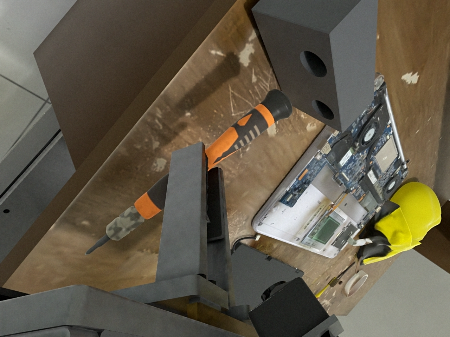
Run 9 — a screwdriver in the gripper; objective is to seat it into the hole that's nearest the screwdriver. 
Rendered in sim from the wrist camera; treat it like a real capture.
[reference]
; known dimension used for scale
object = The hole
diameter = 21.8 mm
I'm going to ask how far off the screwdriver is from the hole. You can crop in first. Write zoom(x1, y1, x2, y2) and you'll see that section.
zoom(170, 10, 400, 240)
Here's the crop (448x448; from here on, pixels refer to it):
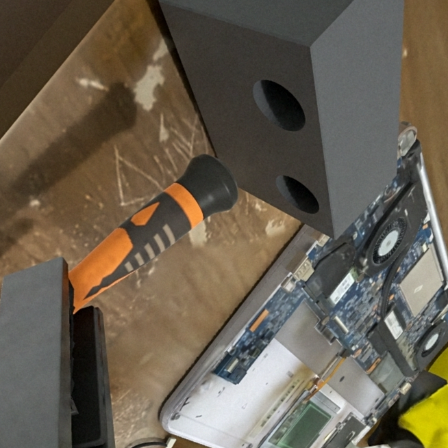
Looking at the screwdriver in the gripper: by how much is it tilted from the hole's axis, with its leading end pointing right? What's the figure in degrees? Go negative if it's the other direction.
9
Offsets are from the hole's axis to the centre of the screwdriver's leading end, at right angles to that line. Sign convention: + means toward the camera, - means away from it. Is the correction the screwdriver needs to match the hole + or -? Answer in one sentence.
The correction is -.
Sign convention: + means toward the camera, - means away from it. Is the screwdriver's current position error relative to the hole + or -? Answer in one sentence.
The error is +.
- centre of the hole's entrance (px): (278,106)
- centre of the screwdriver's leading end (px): (227,171)
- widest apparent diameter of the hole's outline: 65 px
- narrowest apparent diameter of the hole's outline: 34 px
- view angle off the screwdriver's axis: 68°
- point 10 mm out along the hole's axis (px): (258,127)
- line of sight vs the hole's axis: 62°
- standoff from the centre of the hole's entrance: 30 mm
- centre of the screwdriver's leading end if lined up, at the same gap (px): (216,171)
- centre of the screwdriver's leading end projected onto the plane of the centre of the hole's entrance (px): (290,104)
